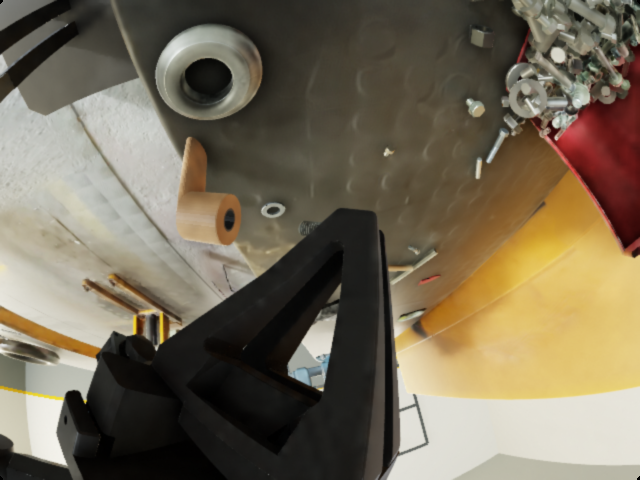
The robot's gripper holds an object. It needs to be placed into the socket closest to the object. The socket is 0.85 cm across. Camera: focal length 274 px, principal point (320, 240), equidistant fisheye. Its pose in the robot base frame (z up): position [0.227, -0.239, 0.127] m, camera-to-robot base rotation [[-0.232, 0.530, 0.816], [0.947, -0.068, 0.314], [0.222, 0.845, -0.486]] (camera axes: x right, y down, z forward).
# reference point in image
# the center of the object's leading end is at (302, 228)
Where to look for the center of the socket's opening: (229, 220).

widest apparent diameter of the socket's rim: 20 px
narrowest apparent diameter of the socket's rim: 9 px
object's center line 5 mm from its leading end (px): (312, 229)
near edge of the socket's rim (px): (224, 219)
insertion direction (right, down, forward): [-0.98, -0.12, 0.17]
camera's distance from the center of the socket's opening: 12.1 cm
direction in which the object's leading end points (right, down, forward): [-0.85, -0.10, 0.52]
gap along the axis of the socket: 33.6 mm
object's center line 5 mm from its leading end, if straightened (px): (314, 229)
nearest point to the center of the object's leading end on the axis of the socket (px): (304, 228)
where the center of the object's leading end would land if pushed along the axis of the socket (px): (225, 219)

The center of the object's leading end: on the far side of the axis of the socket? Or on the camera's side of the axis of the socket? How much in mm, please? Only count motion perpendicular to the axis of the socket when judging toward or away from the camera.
3.4 mm to the camera's side

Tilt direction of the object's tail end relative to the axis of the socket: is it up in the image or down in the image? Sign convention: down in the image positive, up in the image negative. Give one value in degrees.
-1

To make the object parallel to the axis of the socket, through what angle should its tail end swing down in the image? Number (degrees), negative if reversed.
1

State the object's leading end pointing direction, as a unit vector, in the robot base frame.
[0.57, -0.64, -0.52]

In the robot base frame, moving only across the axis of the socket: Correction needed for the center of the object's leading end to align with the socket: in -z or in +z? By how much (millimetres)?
1.6 mm -z

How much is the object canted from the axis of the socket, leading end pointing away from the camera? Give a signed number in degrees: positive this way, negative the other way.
22

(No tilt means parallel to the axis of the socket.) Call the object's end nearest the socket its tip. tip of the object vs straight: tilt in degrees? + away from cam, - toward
+22°
